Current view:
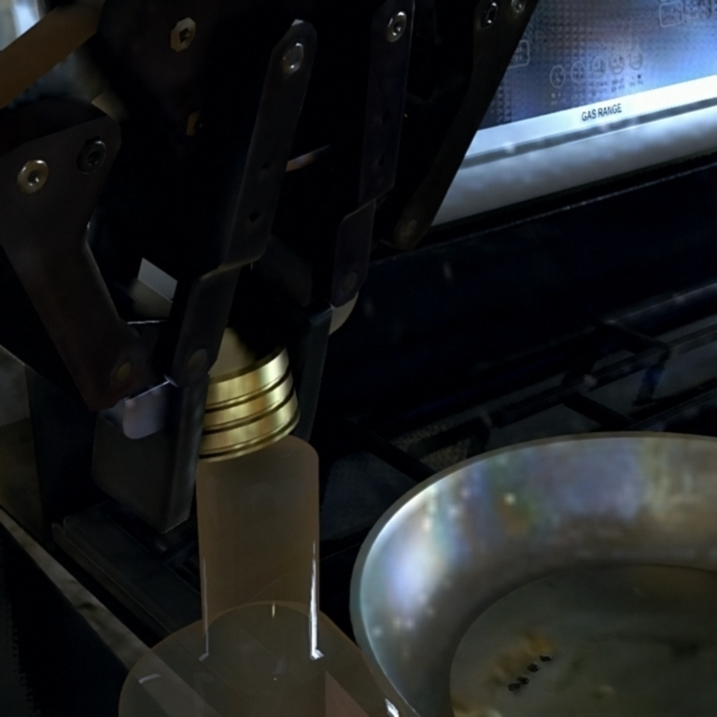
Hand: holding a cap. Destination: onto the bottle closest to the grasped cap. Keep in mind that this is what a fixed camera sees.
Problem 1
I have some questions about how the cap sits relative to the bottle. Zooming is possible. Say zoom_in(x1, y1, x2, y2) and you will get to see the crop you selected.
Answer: zoom_in(60, 240, 410, 590)
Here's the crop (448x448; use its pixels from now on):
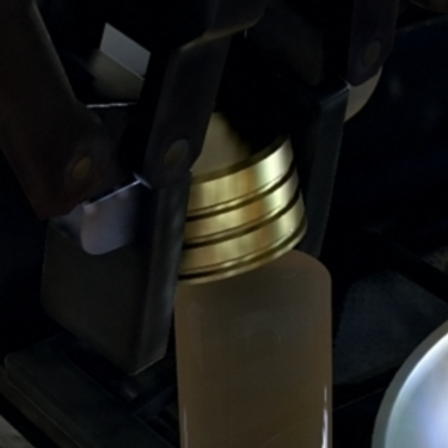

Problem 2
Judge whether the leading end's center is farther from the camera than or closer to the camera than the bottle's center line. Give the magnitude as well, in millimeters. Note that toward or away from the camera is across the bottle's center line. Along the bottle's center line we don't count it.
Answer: 4 mm farther

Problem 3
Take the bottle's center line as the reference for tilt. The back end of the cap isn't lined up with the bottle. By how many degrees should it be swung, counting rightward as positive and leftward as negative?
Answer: +10°

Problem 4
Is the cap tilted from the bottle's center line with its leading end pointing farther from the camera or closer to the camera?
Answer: Closer

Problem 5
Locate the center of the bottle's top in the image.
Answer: (252, 282)

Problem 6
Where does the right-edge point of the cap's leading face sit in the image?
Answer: (307, 223)

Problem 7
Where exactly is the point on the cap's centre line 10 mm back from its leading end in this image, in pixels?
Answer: (197, 184)

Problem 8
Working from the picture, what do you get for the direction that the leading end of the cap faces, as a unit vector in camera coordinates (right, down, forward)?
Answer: [0.18, 0.92, 0.34]

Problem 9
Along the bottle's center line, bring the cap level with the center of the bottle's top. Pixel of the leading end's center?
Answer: (212, 272)

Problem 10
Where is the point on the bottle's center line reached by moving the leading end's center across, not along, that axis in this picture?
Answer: (251, 252)

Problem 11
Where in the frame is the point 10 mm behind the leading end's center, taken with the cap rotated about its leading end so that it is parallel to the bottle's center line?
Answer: (208, 186)
